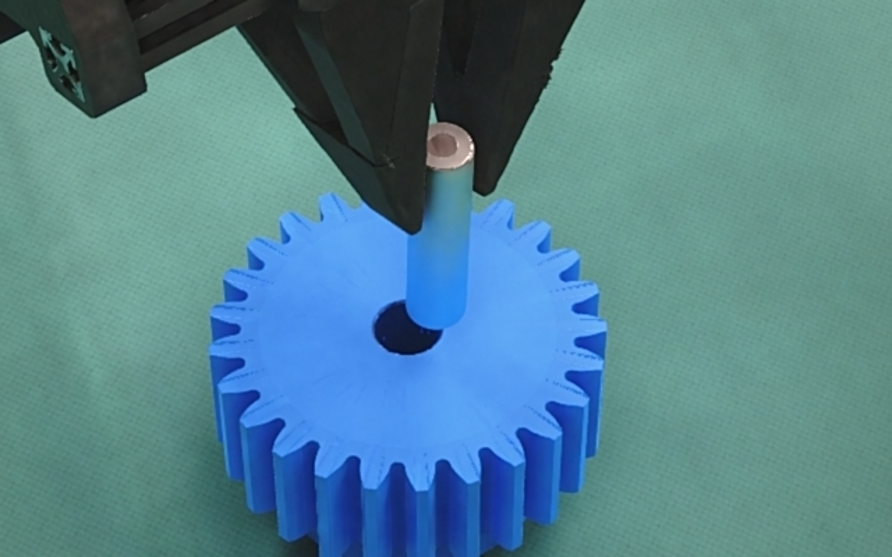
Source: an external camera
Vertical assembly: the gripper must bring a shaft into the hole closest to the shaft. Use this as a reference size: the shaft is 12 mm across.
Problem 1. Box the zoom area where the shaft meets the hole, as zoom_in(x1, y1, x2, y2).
zoom_in(260, 100, 560, 400)
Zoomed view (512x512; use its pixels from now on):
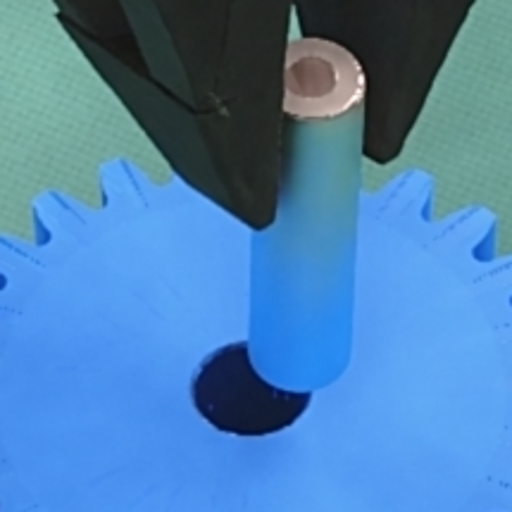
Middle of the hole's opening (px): (251, 388)
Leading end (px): (299, 352)
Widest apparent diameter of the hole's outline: 114 px
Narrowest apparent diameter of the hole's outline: 88 px
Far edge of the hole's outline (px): (250, 343)
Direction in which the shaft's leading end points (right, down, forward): [-0.03, 0.60, 0.80]
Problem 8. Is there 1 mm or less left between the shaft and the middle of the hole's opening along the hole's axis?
No
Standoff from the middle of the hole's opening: 1.09 cm
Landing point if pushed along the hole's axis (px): (299, 411)
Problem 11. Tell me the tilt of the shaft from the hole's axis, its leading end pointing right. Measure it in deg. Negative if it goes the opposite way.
-1
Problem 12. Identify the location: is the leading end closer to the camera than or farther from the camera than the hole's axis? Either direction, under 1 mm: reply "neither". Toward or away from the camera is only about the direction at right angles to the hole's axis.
Closer
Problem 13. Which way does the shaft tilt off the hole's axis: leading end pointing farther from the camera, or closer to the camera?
Farther
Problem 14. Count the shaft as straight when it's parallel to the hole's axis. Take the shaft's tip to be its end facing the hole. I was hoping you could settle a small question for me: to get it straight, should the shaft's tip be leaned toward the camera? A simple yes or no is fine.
Yes
